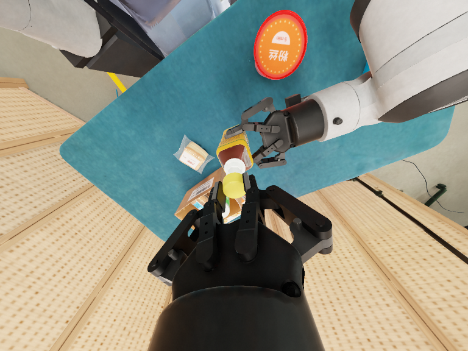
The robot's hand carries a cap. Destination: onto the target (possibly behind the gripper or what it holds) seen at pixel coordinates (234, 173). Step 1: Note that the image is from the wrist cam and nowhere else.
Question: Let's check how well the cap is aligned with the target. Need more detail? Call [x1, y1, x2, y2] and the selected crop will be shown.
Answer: [200, 120, 300, 220]
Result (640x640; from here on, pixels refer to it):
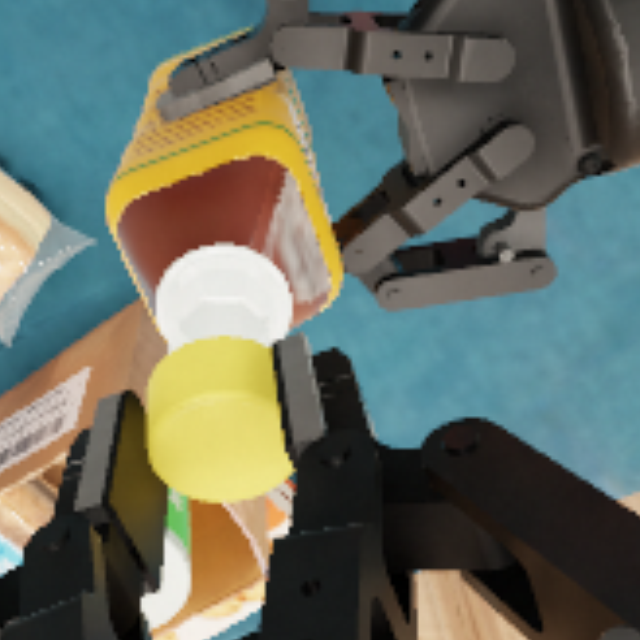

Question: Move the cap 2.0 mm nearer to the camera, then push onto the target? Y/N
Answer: No. Tilt the cap's tail end 3.8 degrees to the left and 9.3 degrees nearer to the camera, pivoting on its leading end. Then make that move, and guide it straight on.
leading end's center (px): (221, 393)
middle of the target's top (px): (222, 344)
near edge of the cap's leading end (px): (223, 335)
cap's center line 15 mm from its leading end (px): (225, 444)
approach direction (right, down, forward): [0.02, -0.50, 0.86]
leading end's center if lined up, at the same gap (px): (221, 385)
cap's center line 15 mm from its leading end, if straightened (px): (220, 434)
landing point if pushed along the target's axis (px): (222, 351)
